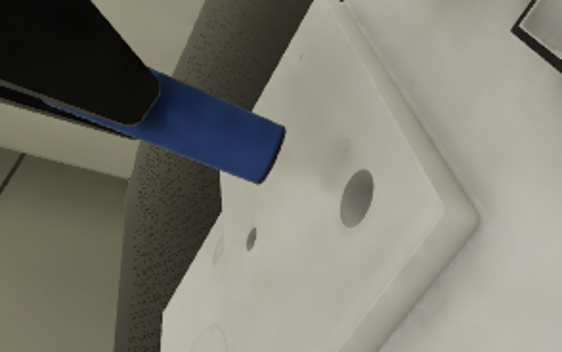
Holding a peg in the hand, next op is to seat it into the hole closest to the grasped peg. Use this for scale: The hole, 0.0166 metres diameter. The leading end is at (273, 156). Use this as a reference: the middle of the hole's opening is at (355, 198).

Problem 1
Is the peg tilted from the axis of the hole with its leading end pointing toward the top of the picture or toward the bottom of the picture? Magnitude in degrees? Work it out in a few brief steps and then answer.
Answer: Leading end at (273, 156)
20 mm back along its center line: (193, 123)
If it were straight, that would be at (192, 130)
The difference has a component of 7.0 px toward the top of the picture
At about 4.32 px/mm, that's 7.0 / 4.32 = 1.6 mm
Its tail end leans asin(1.6 / 20) = 5° that way, so its leading end points toward the bottom of the picture
Final answer: 5° down
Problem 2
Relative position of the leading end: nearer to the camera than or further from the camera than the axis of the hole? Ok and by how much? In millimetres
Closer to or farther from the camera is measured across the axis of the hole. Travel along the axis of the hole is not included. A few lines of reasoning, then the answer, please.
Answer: Leading end at (273, 156), hole at (355, 198)
Gap along the axis ≈ 27.2 mm
Pushed straight in, it lands at (362, 185)
Its miss has a component of 2.7 px nearer to the camera
Scale that way ≈ 1.77 px/mm
Offset = 2.7 / 1.77 = 1.5 mm
Final answer: 1.5 mm nearer
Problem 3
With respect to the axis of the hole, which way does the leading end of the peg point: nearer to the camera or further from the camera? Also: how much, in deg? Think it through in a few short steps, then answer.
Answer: If it were straight, the peg would be seen about 70° from end-on
It's seen about 83° from end-on
Its tail end leans 83 - 70 = 13° further from the camera, so its leading end points nearer to the camera
Final answer: 13° nearer
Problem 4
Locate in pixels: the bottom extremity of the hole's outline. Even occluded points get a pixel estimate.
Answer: (346, 227)
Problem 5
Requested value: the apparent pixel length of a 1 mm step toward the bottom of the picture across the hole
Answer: 3.6
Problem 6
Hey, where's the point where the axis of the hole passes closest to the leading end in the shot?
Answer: (265, 170)
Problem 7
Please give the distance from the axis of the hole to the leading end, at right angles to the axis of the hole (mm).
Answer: 4.3
